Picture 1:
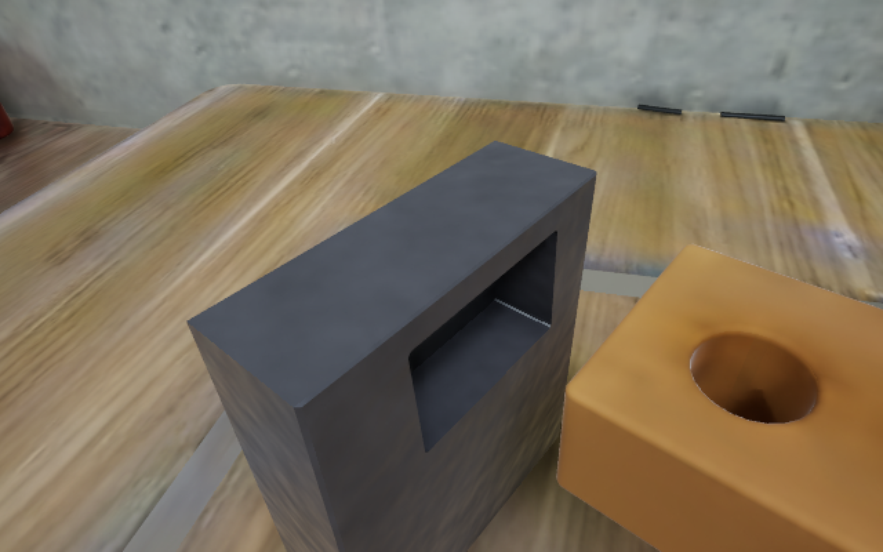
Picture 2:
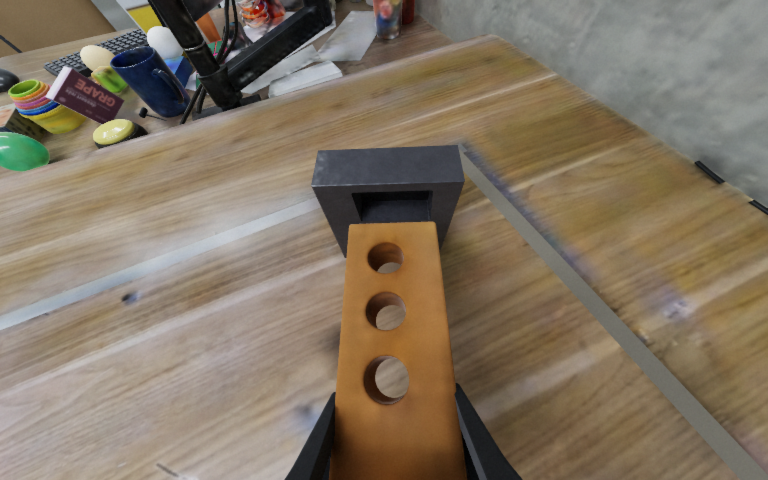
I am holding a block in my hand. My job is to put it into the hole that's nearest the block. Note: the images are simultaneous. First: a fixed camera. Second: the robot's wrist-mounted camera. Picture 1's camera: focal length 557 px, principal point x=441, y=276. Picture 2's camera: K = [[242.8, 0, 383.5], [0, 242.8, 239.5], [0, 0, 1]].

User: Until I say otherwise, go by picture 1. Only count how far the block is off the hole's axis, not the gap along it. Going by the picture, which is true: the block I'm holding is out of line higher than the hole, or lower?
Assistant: higher
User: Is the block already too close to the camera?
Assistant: Yes
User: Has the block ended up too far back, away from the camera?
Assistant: No
